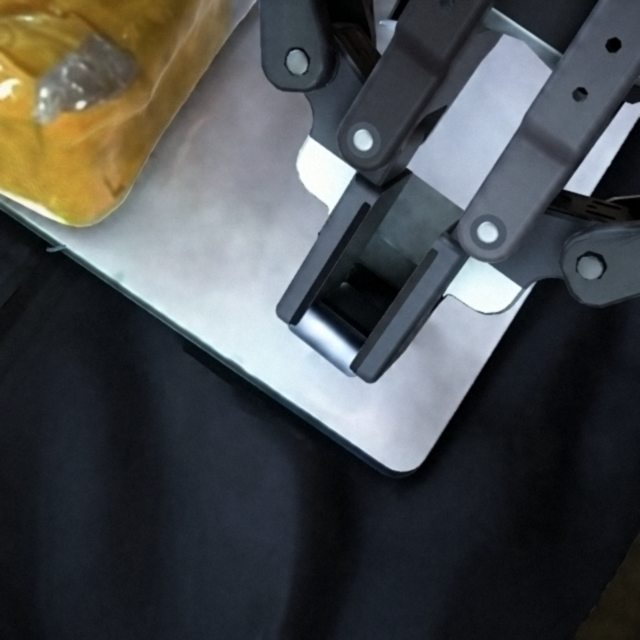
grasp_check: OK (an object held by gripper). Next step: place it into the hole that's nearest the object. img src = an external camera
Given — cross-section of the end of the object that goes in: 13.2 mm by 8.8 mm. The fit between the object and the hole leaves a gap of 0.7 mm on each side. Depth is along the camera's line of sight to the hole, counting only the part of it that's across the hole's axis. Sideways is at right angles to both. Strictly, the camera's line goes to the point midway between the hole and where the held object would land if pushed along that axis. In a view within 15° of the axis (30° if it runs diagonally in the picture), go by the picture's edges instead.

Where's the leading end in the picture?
(356, 309)
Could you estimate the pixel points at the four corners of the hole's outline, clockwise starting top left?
(357, 260), (407, 298), (389, 324), (341, 288)
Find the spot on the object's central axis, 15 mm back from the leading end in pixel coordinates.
(338, 327)
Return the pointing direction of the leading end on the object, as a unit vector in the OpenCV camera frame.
[0.30, -0.27, 0.91]
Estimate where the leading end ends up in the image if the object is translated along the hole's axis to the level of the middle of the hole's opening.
(363, 303)
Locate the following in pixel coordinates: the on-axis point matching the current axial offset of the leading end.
(367, 299)
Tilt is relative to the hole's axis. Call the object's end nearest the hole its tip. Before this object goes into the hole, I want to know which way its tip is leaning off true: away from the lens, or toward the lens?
Away from the lens
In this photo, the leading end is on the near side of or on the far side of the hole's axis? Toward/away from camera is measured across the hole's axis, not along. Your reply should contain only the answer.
far side
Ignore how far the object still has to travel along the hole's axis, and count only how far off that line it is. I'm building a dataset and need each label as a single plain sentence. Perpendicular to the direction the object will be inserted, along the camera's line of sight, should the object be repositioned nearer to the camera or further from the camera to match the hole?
It should be repositioned nearer to the camera.
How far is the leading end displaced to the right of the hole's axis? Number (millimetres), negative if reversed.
0
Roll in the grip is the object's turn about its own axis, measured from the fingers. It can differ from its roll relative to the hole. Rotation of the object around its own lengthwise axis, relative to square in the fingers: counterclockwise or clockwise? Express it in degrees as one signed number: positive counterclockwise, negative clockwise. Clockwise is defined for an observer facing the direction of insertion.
-2
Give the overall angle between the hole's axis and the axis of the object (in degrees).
22
